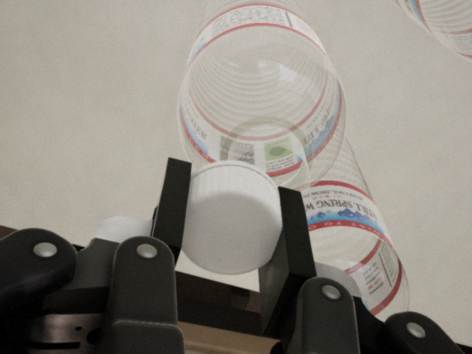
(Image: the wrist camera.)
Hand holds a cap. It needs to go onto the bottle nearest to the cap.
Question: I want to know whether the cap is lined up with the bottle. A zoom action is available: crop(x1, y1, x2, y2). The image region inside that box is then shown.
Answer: crop(80, 20, 370, 310)
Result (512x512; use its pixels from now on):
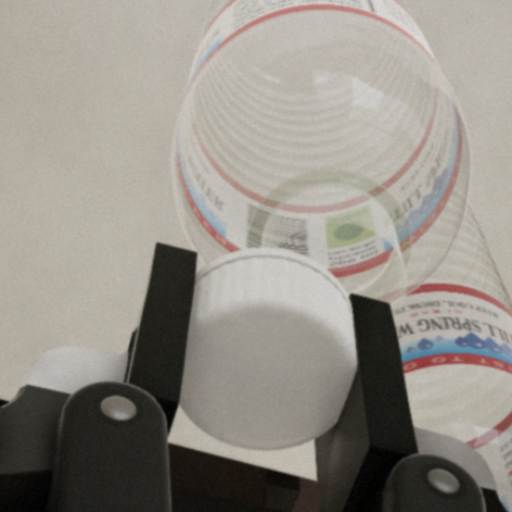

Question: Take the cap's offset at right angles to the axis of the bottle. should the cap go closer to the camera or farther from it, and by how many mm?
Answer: closer to the camera, 0.9 mm

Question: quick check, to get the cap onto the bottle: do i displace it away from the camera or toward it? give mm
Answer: toward the camera, 0.9 mm
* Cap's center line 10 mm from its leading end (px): (264, 362)
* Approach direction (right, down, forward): [0.00, -0.51, 0.86]

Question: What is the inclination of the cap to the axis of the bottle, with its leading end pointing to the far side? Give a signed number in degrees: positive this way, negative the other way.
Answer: 0
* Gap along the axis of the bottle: 23.1 mm
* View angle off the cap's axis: 34 degrees
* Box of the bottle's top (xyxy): [247, 171, 411, 317]

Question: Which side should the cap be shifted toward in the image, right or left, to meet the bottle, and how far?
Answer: Right, 11.4 mm

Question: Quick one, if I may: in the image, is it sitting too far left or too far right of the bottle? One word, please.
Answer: left
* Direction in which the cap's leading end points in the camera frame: [0.00, -0.51, 0.86]
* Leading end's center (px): (264, 325)
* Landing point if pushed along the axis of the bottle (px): (266, 254)
